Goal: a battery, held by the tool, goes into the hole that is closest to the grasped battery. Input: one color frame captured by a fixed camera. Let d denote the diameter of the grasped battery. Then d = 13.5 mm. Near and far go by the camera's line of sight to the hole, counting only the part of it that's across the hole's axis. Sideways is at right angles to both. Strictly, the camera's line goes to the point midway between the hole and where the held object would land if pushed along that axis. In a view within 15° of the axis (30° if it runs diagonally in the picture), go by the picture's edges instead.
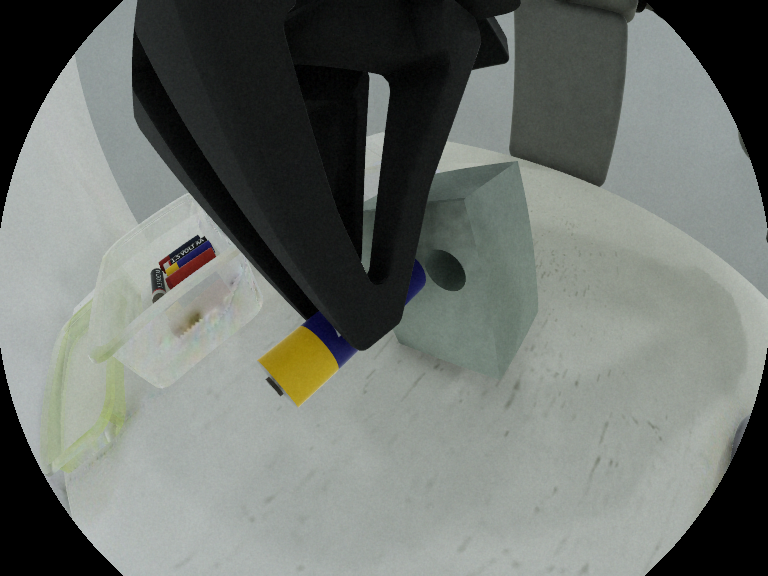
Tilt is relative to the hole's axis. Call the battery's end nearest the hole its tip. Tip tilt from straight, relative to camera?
6° away from the camera.
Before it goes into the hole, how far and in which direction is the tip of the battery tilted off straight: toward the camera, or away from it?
6° away from the camera
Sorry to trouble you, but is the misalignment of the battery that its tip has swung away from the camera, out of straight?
Yes
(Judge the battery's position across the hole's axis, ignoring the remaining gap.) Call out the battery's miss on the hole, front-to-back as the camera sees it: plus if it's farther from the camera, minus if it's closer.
+5 mm
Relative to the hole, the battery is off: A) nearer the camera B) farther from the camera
B
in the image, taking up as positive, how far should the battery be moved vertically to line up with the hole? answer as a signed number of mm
-7 mm
